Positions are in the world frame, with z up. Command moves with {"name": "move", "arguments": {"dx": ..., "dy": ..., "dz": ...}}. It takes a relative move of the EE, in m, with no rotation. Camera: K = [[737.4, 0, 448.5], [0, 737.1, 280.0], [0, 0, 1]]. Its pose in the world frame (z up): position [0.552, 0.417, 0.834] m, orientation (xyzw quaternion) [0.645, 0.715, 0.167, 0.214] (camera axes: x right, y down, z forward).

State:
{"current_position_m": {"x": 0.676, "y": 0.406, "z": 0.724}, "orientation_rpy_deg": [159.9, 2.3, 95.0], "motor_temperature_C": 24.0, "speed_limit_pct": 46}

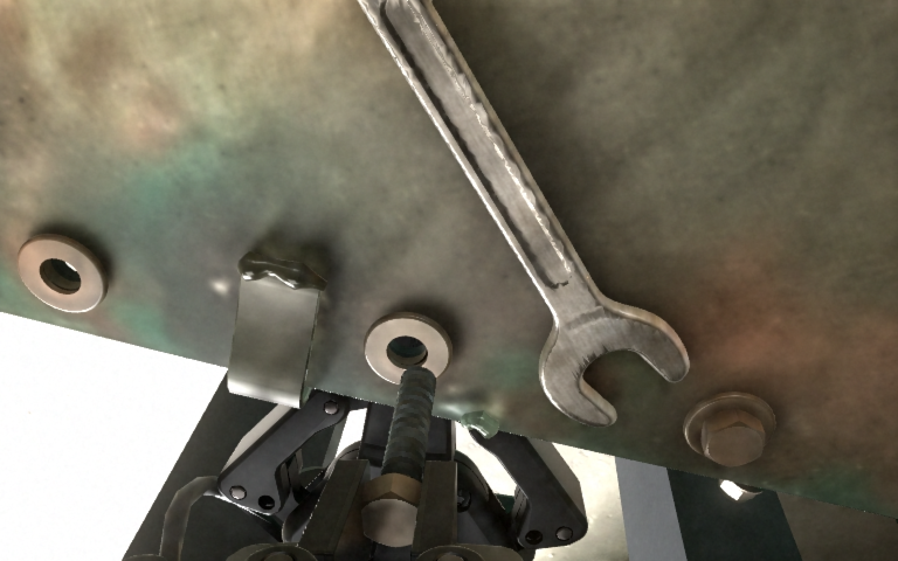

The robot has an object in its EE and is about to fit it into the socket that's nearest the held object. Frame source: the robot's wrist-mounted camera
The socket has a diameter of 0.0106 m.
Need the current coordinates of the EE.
{"x": 0.676, "y": 0.406, "z": 0.724}

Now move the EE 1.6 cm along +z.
{"name": "move", "arguments": {"dx": 0.000, "dy": 0.000, "dz": 0.016}}
